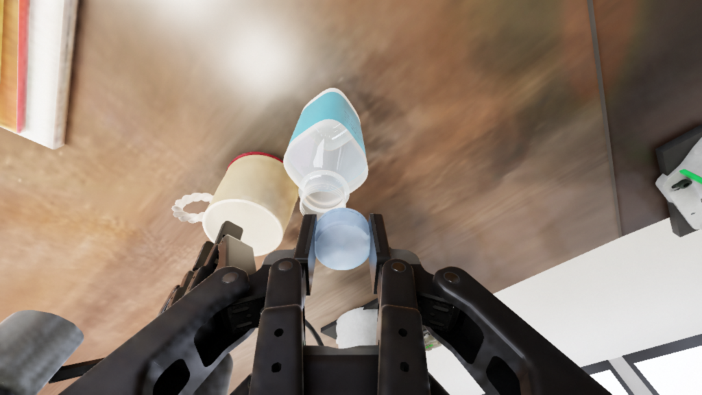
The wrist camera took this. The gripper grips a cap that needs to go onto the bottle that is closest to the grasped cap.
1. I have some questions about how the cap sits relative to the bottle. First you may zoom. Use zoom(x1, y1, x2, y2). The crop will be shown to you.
zoom(270, 150, 430, 310)
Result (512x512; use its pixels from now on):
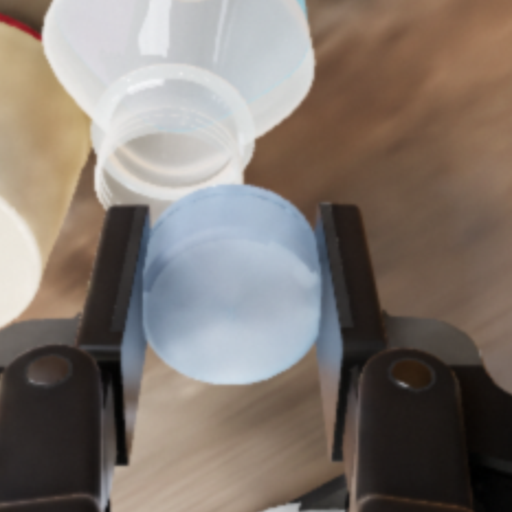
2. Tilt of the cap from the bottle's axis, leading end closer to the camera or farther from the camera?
farther
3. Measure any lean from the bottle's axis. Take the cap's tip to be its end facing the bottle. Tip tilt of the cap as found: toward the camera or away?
As found, the tip is tilted 12° away from the camera.
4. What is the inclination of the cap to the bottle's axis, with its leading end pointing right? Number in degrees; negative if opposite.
1
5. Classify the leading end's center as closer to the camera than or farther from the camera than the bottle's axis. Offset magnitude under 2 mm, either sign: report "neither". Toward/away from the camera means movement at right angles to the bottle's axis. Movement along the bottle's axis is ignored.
farther
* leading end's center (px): (231, 261)
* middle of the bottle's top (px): (168, 187)
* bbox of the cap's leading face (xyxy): [143, 182, 318, 333]
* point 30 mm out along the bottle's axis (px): (157, 310)
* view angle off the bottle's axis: 39°
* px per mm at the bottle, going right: 5.5
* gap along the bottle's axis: 11.3 mm
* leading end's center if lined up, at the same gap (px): (164, 228)
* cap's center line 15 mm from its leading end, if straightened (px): (231, 325)
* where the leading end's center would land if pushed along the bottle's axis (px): (231, 219)
